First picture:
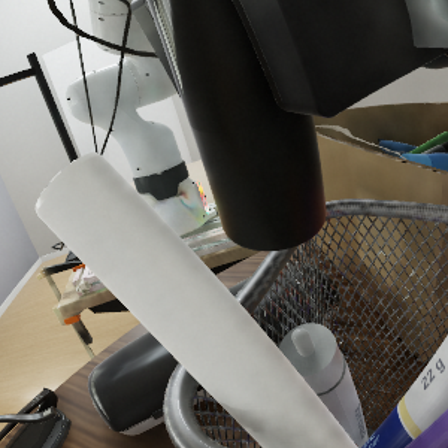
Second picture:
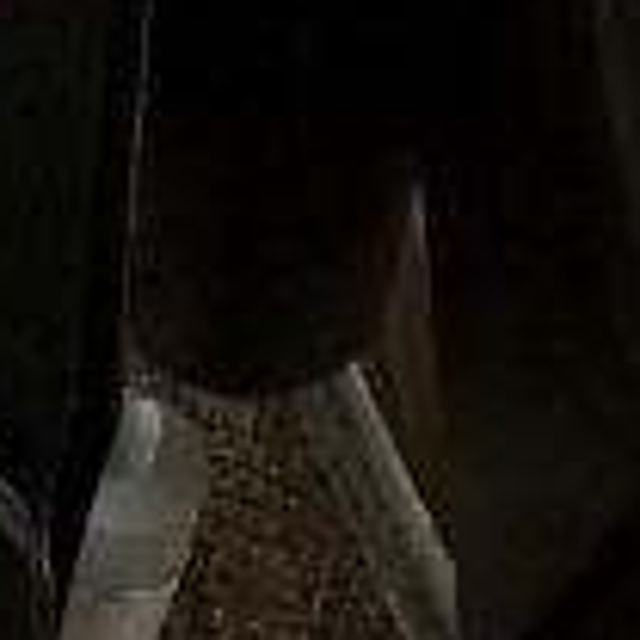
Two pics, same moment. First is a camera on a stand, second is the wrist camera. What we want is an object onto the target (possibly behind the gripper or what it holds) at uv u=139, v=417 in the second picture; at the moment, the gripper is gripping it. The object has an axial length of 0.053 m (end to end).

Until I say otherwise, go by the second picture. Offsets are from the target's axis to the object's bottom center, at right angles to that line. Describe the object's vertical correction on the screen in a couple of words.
Move it down
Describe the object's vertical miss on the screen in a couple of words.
Too far up
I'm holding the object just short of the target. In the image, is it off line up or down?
up
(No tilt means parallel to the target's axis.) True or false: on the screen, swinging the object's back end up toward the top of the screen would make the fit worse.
True
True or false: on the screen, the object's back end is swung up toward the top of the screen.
True
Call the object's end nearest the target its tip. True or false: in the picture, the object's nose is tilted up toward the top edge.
False
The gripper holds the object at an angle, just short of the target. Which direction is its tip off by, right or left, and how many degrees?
Right, 12 degrees
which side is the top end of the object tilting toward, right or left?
left
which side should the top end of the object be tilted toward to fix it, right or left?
right
